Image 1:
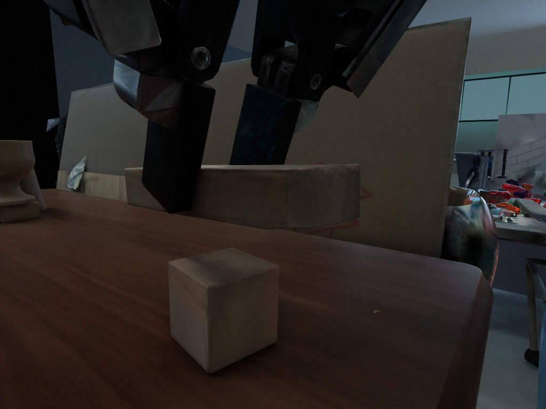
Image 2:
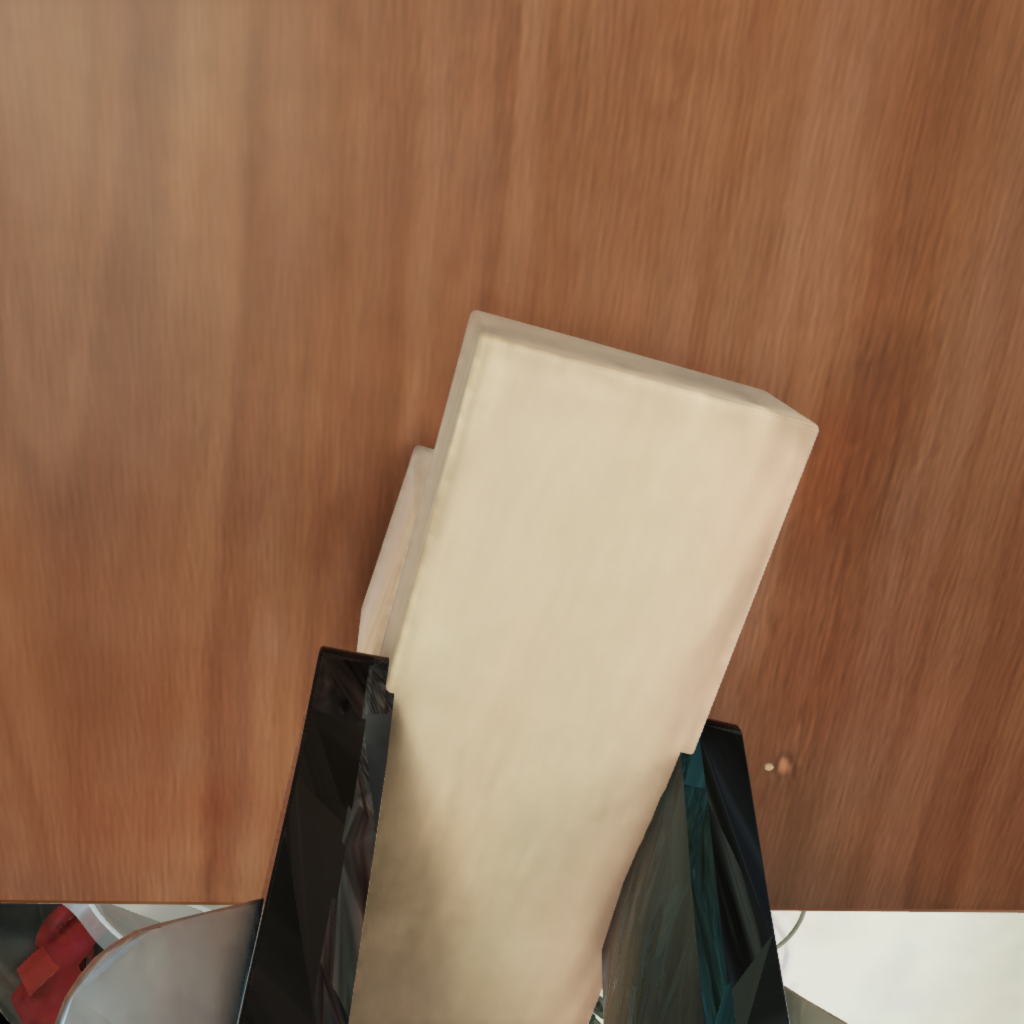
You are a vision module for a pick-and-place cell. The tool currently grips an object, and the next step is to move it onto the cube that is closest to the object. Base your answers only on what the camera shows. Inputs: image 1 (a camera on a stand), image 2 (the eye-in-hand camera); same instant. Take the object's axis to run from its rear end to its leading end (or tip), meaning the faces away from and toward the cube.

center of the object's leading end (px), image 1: (221, 210)
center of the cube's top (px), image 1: (222, 263)
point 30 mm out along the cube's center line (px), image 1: (221, 177)
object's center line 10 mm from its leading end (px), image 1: (220, 180)
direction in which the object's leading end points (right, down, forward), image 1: [0.03, 0.99, 0.14]
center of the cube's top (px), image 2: (488, 654)
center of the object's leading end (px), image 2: (494, 749)
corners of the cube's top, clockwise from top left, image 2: (413, 520), (637, 584), (554, 772), (344, 722)
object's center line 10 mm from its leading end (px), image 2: (501, 806)
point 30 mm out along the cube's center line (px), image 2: (508, 813)
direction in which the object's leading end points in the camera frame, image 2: [-0.09, -0.34, 0.94]
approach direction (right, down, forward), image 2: [-0.09, -0.38, 0.92]
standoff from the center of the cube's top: 19.1 mm
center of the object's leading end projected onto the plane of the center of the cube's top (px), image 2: (483, 657)
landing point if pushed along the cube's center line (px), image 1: (222, 263)
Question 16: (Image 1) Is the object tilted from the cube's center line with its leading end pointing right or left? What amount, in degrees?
2° right
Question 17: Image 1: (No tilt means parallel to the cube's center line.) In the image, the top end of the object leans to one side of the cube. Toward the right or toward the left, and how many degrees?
Toward the left, 2°
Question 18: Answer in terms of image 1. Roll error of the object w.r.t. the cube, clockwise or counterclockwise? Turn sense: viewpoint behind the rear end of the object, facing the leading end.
counterclockwise
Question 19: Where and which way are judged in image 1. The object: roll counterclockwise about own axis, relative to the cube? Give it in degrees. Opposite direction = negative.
3
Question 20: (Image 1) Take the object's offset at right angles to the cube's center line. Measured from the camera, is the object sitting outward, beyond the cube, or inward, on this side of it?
Inward
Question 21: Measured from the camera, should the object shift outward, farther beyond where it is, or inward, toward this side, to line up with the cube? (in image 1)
Outward
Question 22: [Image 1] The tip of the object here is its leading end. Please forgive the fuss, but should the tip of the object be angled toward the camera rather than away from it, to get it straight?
No
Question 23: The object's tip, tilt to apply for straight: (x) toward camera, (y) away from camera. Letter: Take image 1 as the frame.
y
